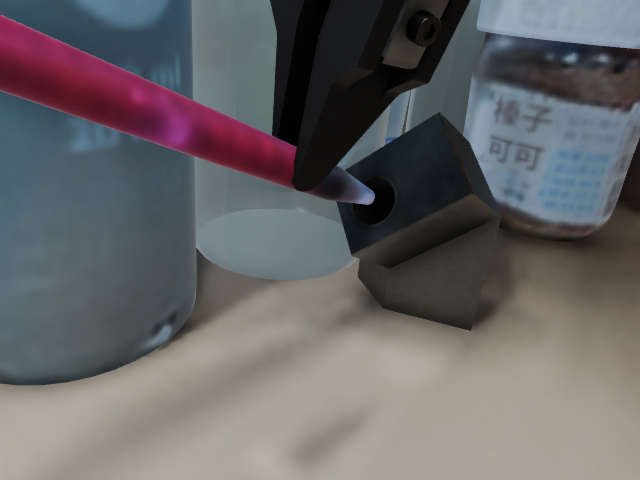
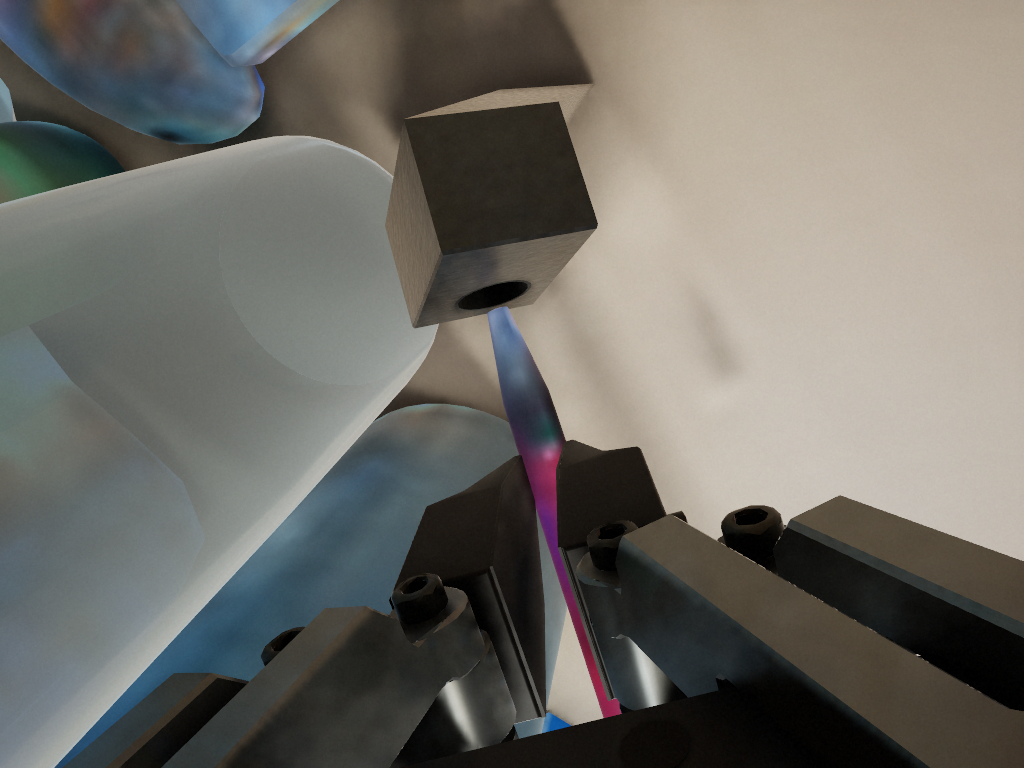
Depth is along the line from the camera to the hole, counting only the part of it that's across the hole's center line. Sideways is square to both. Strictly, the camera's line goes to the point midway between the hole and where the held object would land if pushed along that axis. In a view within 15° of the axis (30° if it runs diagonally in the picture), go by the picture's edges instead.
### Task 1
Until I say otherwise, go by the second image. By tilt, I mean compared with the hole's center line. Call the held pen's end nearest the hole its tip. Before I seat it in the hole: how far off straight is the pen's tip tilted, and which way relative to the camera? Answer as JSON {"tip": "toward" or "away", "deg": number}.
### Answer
{"tip": "toward", "deg": 3}
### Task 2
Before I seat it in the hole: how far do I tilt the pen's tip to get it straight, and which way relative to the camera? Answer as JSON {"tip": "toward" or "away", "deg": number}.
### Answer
{"tip": "away", "deg": 3}
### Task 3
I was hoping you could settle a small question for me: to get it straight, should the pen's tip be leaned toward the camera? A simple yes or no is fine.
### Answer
No
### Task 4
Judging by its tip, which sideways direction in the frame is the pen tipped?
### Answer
Left
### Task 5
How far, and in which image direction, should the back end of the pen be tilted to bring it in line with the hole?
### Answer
2° to the left
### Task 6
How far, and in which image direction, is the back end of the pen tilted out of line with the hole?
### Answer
2° to the right
